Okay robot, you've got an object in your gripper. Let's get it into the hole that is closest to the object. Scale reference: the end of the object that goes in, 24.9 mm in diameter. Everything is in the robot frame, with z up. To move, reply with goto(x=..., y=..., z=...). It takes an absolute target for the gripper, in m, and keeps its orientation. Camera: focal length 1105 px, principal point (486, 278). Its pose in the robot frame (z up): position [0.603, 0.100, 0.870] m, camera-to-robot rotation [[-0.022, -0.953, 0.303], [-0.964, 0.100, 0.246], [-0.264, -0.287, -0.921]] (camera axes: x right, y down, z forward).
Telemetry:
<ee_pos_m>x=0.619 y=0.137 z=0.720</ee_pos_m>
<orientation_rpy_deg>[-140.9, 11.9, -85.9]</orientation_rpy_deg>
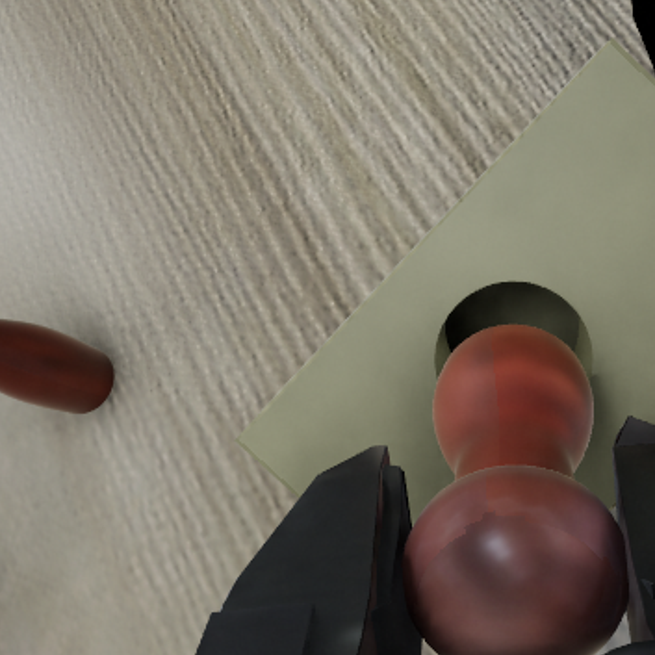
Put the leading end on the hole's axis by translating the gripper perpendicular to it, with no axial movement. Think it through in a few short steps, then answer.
Now at x=0.619 y=0.137 z=0.720
Move by x=0.003 y=-0.001 z=0.001
x: 0.619 + 0.003 = 0.622
y: 0.137 - 0.001 = 0.136
z: 0.720 + 0.001 = 0.721
=> goto(x=0.622, y=0.136, z=0.721)
